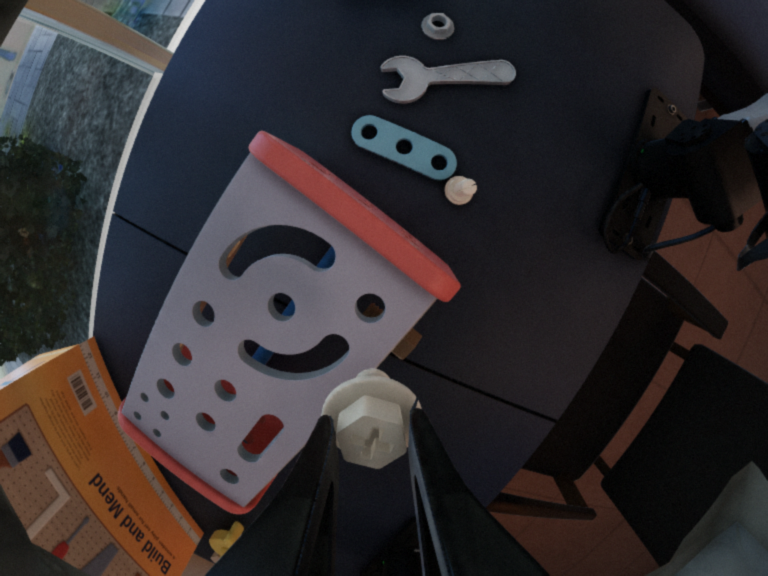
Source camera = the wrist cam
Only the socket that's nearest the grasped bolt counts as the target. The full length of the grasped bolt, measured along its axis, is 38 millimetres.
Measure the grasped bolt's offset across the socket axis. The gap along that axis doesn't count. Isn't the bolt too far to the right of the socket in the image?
Yes
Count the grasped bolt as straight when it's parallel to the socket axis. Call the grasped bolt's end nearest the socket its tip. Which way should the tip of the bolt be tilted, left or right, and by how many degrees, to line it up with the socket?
Right, 4 degrees
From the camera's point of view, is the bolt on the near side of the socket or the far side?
The far side.
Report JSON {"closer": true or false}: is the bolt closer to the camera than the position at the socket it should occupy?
{"closer": false}
